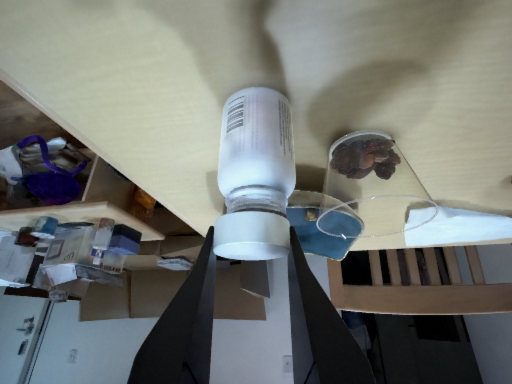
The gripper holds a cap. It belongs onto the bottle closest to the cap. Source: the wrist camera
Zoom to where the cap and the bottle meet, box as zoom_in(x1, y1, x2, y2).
zoom_in(200, 180, 330, 310)
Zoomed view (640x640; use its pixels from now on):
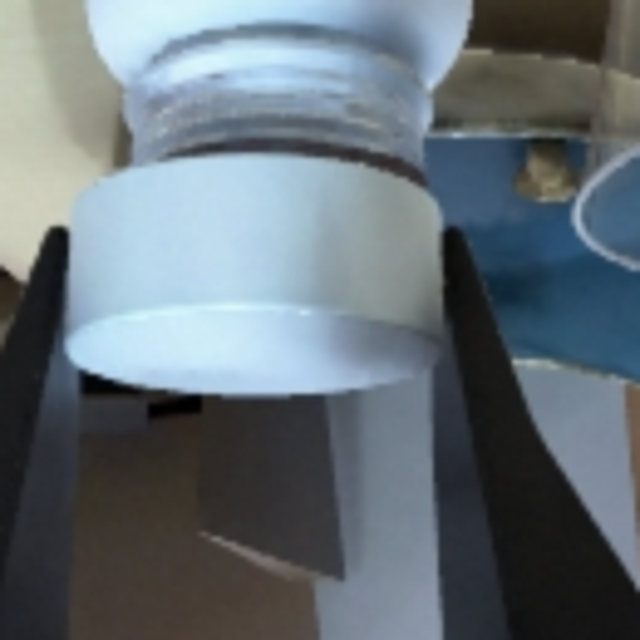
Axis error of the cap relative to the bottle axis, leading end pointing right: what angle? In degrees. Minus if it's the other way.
0
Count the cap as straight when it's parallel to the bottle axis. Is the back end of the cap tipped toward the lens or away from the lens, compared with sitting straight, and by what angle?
Away from the lens, 2°
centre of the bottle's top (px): (279, 202)
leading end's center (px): (255, 218)
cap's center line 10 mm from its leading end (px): (255, 299)
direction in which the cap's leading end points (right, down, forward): [0.00, -0.91, 0.42]
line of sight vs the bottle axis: 69 degrees
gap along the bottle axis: 3 mm
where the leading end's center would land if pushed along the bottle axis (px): (256, 197)
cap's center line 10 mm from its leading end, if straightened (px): (254, 298)
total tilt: 2 degrees
